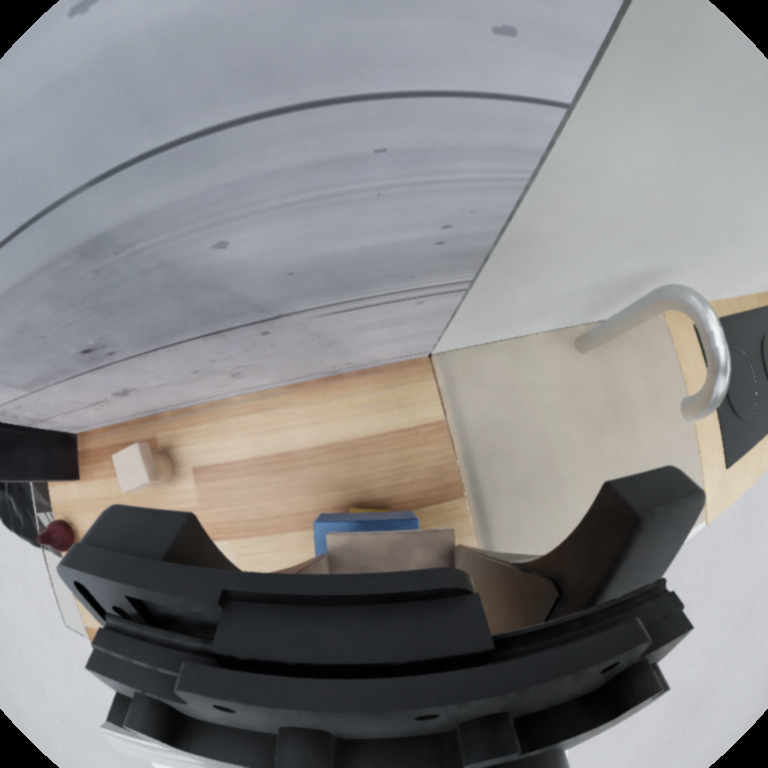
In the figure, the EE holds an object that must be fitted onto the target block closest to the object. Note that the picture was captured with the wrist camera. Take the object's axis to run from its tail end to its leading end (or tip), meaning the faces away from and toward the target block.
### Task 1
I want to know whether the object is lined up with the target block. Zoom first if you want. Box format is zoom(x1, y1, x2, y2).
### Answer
zoom(250, 420, 490, 660)
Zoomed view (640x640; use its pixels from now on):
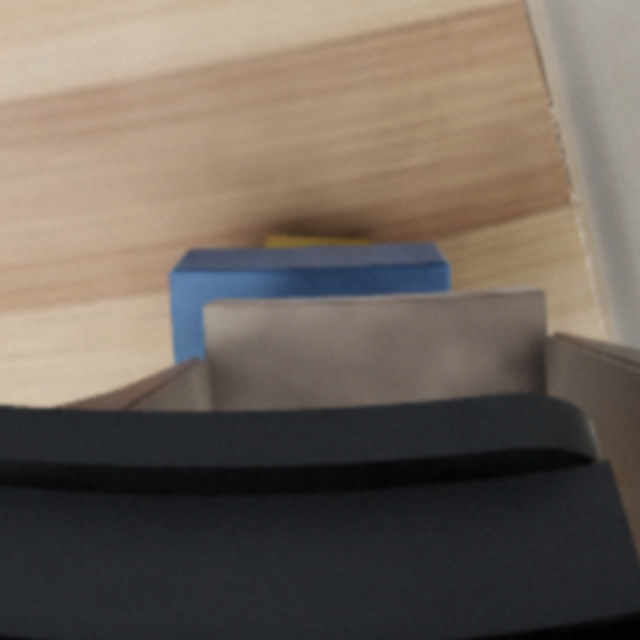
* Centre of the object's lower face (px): (376, 368)
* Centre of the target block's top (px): (311, 333)
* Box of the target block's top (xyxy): [166, 260, 454, 396]
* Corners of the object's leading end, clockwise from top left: (213, 298), (531, 285), (537, 428), (217, 442)
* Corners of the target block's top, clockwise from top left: (166, 269), (451, 260), (454, 388), (174, 396)
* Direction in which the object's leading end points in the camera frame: [-0.02, 0.36, 0.93]
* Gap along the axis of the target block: 21.0 mm
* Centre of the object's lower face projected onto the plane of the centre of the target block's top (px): (370, 339)

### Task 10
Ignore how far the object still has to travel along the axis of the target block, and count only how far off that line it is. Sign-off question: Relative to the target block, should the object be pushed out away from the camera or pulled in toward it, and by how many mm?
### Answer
In toward the camera, 2.2 mm

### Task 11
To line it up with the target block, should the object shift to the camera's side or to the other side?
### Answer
the camera's side

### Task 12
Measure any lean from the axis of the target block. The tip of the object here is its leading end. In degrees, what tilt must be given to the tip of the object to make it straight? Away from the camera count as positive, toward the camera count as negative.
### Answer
-10°

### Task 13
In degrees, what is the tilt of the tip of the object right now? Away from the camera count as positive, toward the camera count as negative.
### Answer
+10°
